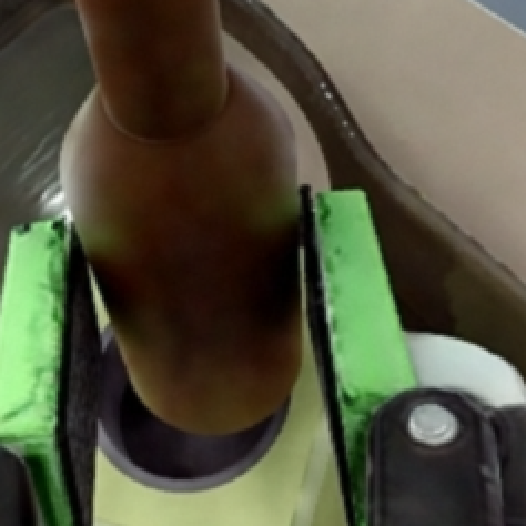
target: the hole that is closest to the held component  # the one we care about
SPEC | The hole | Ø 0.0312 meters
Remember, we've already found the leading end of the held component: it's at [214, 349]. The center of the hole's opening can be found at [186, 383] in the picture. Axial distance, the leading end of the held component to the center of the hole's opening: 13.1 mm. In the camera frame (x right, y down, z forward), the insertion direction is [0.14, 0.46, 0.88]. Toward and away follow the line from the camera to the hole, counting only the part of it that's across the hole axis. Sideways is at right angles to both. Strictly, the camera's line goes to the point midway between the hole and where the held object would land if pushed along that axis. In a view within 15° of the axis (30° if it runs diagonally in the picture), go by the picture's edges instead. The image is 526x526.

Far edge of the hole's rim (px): [145, 306]
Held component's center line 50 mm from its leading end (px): [184, 190]
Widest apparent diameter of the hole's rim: 189 px
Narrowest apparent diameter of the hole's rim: 179 px
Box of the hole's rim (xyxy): [94, 294, 279, 479]
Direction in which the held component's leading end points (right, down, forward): [0.08, 0.55, 0.83]
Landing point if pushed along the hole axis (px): [225, 371]
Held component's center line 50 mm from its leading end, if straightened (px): [158, 229]

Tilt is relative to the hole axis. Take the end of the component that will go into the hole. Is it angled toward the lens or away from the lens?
Toward the lens

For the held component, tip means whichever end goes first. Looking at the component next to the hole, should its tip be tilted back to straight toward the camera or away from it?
Its tip should be tilted back away from the camera.

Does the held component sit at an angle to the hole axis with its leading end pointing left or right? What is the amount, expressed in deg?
Left, 5.9°

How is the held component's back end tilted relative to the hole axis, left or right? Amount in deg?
Right, 5.9°
